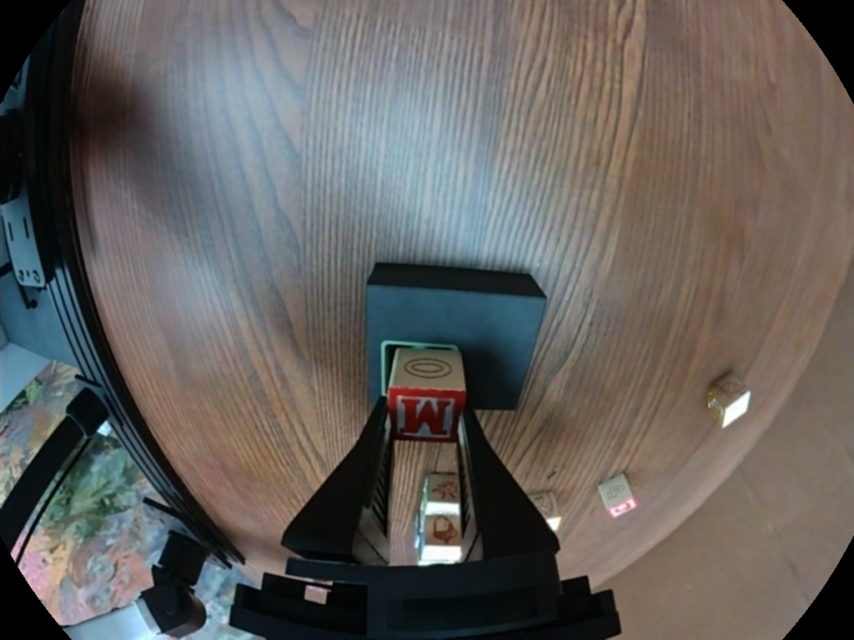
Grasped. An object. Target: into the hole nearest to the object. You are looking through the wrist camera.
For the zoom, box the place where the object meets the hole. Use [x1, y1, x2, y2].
[330, 280, 510, 460]
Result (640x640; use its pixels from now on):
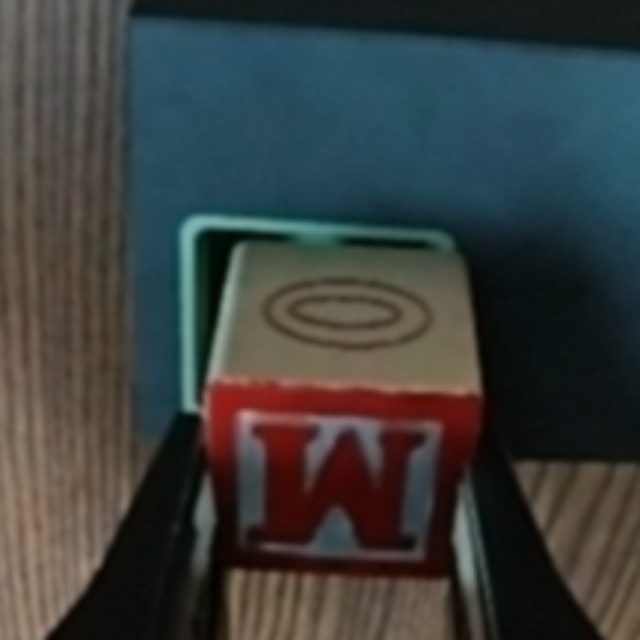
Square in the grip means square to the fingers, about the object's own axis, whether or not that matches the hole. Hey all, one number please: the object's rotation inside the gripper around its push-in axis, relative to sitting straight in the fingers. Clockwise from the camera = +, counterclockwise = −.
4.4°
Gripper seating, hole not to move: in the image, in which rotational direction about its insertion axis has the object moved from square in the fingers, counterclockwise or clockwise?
Clockwise
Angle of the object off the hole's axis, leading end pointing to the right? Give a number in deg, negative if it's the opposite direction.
1.0
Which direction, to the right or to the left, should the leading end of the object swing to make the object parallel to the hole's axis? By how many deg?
Left, 1.0°
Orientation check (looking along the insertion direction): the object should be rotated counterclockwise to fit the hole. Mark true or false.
False
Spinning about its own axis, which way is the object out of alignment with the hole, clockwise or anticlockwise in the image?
It's out anticlockwise.
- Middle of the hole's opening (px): [311, 332]
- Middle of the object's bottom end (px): [345, 338]
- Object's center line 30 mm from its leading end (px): [338, 490]
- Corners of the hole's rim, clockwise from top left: [193, 225], [444, 241], [417, 425], [194, 411]
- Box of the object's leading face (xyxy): [233, 236, 467, 427]
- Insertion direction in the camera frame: [0.01, -0.49, 0.87]
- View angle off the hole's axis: 38.5°
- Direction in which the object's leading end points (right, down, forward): [0.03, -0.44, 0.90]
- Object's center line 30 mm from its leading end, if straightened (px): [342, 499]
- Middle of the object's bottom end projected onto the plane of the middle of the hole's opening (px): [345, 332]
